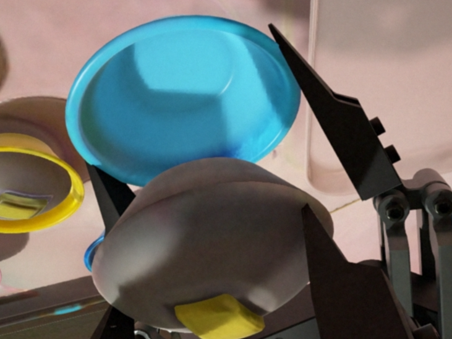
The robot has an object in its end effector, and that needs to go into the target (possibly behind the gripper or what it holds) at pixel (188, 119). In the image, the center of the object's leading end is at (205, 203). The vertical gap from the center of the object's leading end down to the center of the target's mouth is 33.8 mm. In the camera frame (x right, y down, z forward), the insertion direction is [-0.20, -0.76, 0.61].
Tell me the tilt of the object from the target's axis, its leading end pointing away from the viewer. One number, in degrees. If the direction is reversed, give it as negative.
2

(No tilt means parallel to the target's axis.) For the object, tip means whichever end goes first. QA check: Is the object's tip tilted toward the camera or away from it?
The tip is tilted 2° away from the camera.

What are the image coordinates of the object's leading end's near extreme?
(194, 155)

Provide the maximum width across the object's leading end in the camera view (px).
148

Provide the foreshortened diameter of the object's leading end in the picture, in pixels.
88

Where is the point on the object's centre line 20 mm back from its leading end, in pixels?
(219, 265)

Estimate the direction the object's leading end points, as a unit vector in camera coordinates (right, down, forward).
[-0.20, -0.74, 0.64]

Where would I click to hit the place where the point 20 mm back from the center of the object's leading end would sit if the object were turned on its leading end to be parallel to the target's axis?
(219, 267)

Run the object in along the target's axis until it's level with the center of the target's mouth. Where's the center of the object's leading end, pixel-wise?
(187, 119)

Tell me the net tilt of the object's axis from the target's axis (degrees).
2
